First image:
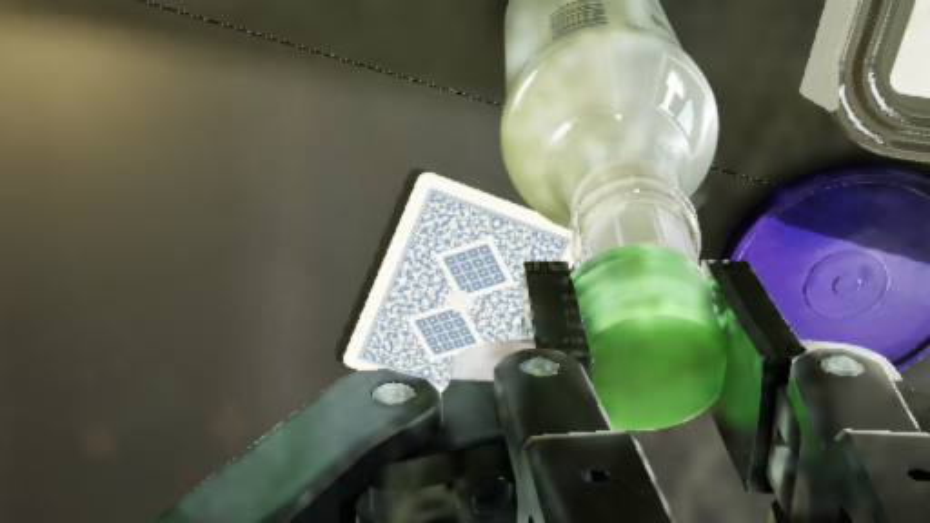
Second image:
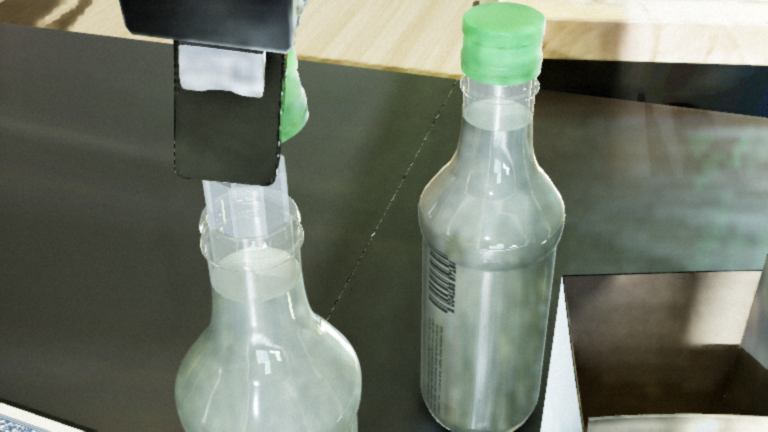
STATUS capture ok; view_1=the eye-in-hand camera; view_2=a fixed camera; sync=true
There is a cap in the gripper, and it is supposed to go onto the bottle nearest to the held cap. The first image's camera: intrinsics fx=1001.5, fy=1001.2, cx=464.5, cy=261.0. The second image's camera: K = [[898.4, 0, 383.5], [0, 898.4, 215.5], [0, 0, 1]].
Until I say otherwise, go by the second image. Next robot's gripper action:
Tilt the cap's tail end 7.9 degrees right, pivoting on its leading end. Shift the cap 3.5 mm left and 3.0 mm toward the camera. Then slide it straight on.
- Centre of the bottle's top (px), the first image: (646, 288)
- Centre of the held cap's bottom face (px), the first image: (633, 303)
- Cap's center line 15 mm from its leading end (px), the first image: (646, 365)
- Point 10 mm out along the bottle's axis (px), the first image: (653, 320)
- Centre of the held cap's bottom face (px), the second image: (254, 124)
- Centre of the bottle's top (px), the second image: (244, 167)
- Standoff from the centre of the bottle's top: 9.4 mm
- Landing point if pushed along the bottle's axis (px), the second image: (258, 159)
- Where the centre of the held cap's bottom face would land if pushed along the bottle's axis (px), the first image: (626, 274)

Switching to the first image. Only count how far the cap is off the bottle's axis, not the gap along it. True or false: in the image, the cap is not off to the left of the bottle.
False
